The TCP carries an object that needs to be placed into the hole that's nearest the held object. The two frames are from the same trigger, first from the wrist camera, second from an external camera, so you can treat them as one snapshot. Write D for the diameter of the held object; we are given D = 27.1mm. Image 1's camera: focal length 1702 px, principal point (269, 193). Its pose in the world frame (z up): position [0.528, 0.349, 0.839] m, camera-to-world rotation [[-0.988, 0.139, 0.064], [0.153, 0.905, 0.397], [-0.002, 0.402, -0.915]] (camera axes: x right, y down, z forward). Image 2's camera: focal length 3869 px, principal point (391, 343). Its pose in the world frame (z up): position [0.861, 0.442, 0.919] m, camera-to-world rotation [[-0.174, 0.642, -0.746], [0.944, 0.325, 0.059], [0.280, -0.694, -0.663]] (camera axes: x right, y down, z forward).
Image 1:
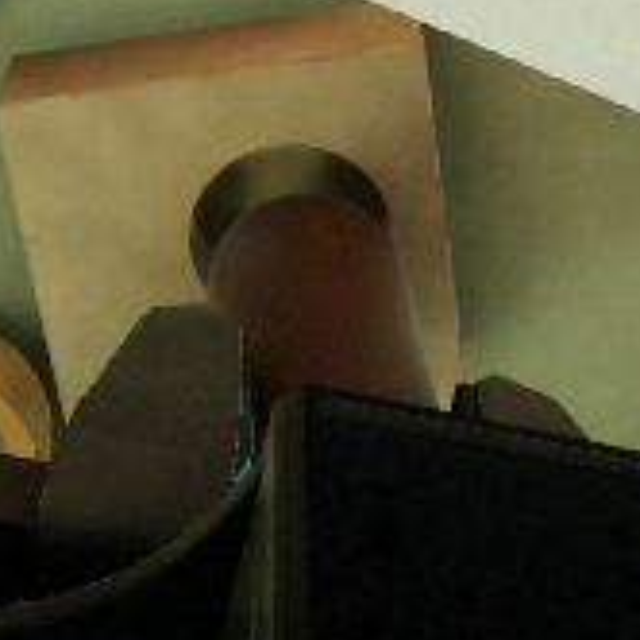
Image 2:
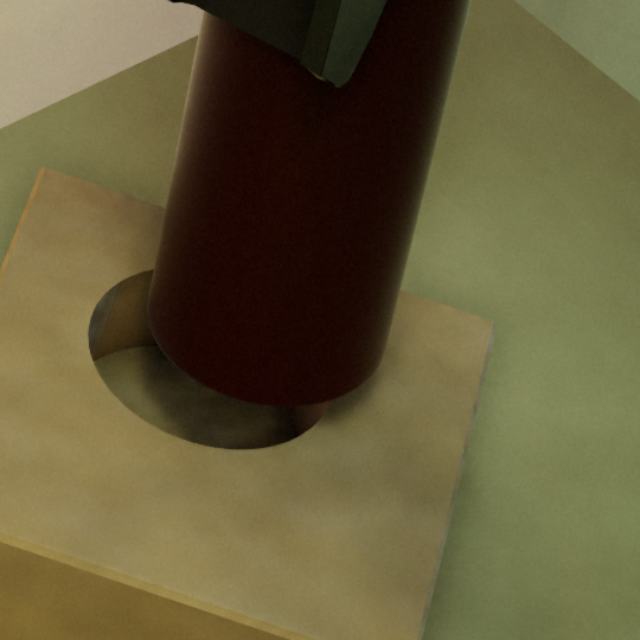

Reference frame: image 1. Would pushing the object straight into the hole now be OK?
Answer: No. Swing the object's tail end 6 degrees to the far side, pivoting on its leading end. Move the object 1.9 mm left and 4.5 mm to the near side. Then slide it straight in.
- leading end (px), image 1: (305, 285)
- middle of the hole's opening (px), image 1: (290, 239)
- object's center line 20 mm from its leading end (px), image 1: (311, 340)
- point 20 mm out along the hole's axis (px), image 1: (291, 305)
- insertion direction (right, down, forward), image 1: [0.00, -0.40, 0.92]
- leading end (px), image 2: (266, 327)
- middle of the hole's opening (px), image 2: (211, 356)
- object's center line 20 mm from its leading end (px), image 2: (296, 189)
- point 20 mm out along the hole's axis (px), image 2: (257, 229)
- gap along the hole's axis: 5.5 mm
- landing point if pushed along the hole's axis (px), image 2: (253, 361)
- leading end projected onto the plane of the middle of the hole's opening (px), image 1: (305, 267)
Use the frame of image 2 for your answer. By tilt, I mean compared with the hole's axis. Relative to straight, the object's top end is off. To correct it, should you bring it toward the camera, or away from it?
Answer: toward
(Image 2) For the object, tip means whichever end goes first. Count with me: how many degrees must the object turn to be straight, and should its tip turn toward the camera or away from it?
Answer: 2 degrees, away from the camera.
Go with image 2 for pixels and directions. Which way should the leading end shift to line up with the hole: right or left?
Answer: left
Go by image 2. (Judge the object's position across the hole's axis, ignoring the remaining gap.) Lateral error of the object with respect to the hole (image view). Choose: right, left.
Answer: Right
